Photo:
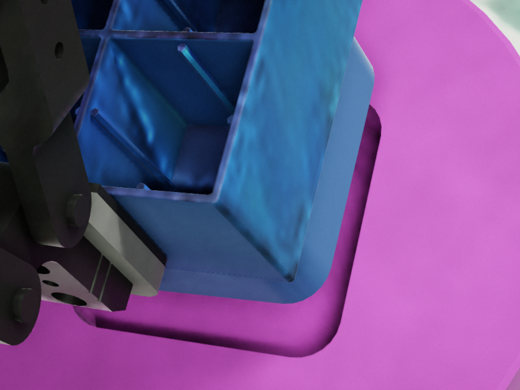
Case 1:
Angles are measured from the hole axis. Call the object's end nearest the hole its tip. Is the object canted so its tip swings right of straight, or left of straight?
Right
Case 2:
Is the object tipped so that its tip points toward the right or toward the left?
Its tip points toward the right.
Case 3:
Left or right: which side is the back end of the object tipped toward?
Left
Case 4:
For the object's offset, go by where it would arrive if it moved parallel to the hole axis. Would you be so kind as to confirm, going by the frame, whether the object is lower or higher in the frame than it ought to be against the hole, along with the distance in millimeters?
Higher, 6.2 mm
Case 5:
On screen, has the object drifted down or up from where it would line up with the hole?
Up
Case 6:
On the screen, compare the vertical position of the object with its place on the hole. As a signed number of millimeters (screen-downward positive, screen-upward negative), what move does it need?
+6.2 mm
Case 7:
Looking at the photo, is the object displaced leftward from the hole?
No
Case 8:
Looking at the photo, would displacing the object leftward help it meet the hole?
Yes
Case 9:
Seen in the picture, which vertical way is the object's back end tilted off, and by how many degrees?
Up, 2°
